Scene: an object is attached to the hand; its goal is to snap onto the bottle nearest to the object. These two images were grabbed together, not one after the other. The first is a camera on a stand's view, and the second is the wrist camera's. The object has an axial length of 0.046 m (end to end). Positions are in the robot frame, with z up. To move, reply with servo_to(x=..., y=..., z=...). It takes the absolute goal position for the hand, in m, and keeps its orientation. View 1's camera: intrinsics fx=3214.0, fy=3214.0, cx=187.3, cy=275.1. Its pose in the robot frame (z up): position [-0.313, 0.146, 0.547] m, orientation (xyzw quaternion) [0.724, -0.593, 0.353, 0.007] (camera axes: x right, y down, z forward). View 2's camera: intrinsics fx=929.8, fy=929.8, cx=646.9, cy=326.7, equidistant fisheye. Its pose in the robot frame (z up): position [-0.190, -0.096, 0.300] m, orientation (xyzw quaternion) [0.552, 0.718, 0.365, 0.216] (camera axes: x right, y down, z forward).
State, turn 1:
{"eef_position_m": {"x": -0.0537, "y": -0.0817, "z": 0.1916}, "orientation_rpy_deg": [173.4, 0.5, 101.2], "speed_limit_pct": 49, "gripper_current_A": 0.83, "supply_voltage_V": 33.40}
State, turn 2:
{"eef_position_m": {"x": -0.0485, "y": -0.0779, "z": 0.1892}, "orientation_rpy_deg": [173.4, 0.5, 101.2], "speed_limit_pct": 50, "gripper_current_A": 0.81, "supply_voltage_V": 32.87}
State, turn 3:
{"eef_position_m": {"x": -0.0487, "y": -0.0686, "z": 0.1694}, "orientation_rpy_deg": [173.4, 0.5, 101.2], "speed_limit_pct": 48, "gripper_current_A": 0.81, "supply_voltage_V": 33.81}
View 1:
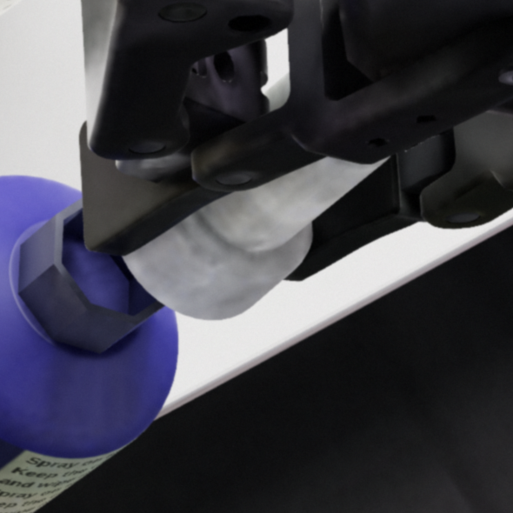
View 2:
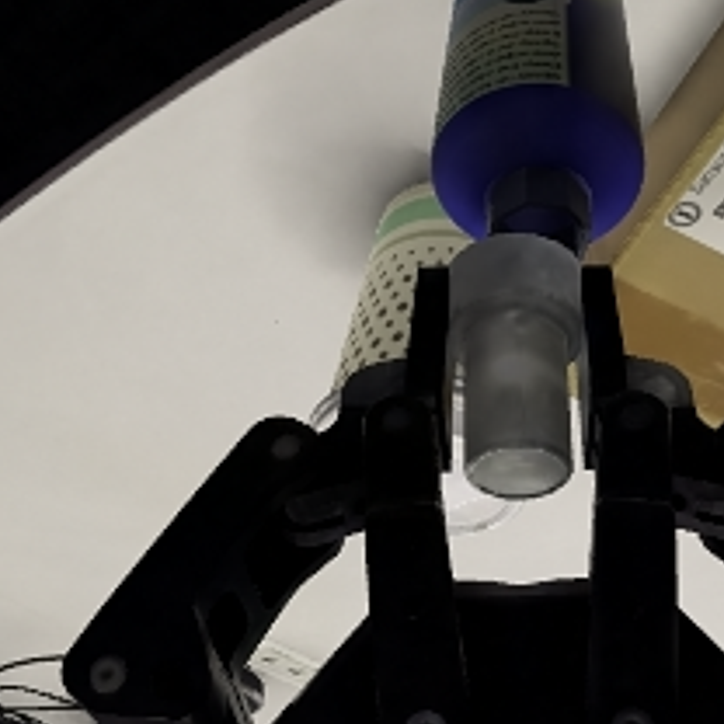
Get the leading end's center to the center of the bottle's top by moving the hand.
servo_to(x=-0.0472, y=-0.0631, z=0.1547)
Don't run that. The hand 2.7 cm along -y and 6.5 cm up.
servo_to(x=-0.0487, y=-0.0956, z=0.2344)
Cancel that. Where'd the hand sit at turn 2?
{"x": -0.0485, "y": -0.0779, "z": 0.1892}
